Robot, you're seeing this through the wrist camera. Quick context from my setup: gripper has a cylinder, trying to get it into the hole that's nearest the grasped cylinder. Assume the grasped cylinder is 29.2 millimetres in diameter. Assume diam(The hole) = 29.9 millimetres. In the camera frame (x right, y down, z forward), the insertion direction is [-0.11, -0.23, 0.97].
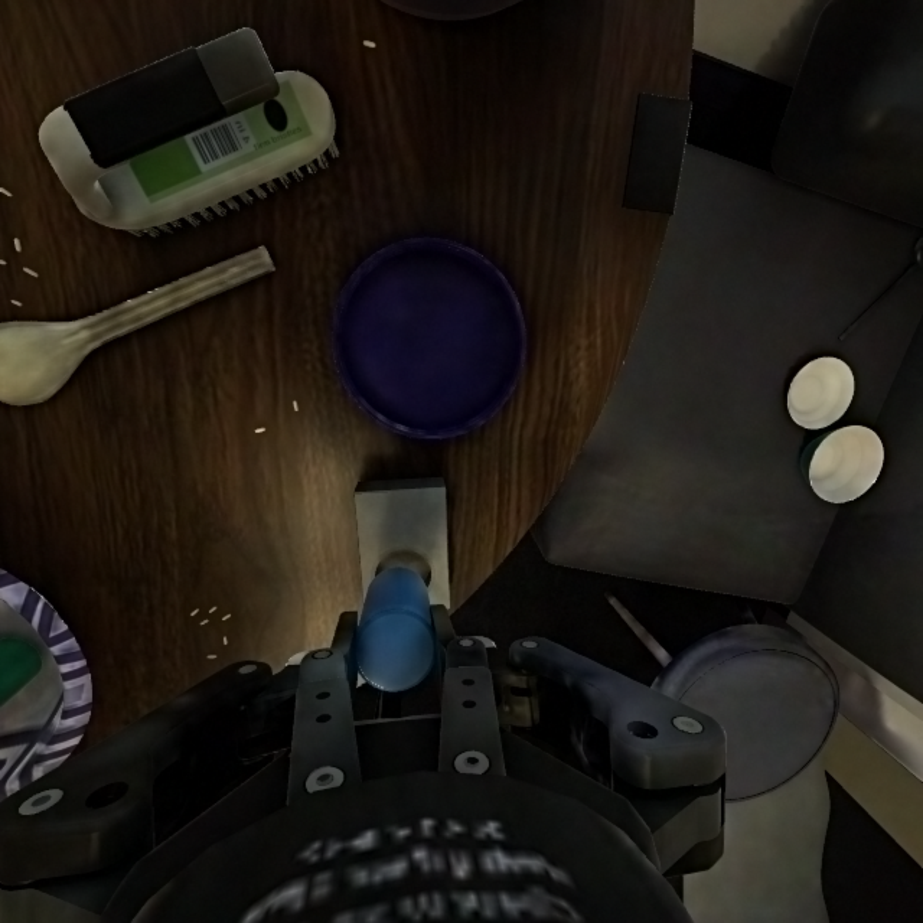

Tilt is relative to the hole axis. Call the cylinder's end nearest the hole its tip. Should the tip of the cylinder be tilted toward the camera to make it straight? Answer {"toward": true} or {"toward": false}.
{"toward": true}

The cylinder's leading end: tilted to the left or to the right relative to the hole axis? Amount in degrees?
left, 0.3°
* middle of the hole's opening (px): (403, 575)
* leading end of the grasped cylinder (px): (397, 596)
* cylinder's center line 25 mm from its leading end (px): (396, 615)
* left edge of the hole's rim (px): (375, 575)
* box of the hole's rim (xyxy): [375, 549, 431, 600]
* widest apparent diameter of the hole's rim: 56 px
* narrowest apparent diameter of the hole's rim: 51 px
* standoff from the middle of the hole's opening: 26 mm
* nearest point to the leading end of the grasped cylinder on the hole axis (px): (402, 601)
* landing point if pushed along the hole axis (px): (398, 571)
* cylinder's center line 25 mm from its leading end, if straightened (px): (396, 627)
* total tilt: 12.4°
